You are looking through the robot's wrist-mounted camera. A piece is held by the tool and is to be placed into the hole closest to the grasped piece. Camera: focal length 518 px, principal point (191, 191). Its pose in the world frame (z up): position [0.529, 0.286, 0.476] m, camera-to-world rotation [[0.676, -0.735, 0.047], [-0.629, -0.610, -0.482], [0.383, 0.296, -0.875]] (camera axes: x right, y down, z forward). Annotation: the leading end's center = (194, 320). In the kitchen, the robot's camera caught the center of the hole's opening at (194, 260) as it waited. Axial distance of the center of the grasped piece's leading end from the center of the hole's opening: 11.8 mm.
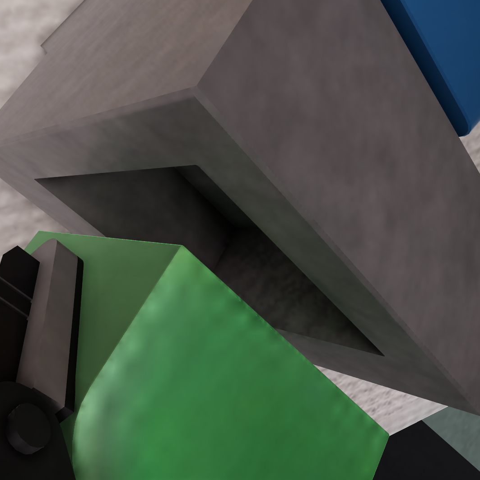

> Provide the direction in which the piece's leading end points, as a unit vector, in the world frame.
[0.93, -0.04, -0.36]
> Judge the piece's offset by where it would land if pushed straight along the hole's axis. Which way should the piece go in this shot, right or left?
It should go left.
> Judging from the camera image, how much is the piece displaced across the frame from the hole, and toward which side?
6 mm toward the right
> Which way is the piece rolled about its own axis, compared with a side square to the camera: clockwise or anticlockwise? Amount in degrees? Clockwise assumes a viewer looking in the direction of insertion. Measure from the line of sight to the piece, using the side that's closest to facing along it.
35.3° clockwise
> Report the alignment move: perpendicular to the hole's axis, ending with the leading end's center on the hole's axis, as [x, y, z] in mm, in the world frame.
[-1.4, 5.4, -3.2]
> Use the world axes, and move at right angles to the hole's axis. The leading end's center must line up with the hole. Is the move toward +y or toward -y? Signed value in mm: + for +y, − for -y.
5
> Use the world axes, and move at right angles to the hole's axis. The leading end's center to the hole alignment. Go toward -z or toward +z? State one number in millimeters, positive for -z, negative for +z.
3
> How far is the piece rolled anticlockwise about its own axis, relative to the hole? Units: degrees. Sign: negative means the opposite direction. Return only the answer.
3.3
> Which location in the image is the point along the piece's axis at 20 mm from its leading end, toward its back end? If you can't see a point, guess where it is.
(145, 404)
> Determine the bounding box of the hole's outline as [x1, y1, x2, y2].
[33, 164, 385, 356]
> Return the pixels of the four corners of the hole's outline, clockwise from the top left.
(33, 178), (197, 164), (385, 356), (193, 306)
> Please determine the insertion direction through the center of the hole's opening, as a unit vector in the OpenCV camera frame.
[0.47, -0.79, 0.39]
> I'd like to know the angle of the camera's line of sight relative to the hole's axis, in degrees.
73.7
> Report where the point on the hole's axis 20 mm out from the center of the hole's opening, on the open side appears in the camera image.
(150, 338)
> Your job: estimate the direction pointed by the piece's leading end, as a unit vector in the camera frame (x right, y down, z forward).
[0.51, -0.77, 0.38]
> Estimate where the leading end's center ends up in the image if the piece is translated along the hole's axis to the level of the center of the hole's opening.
(218, 274)
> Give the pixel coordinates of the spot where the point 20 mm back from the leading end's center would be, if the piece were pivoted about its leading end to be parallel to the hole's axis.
(149, 406)
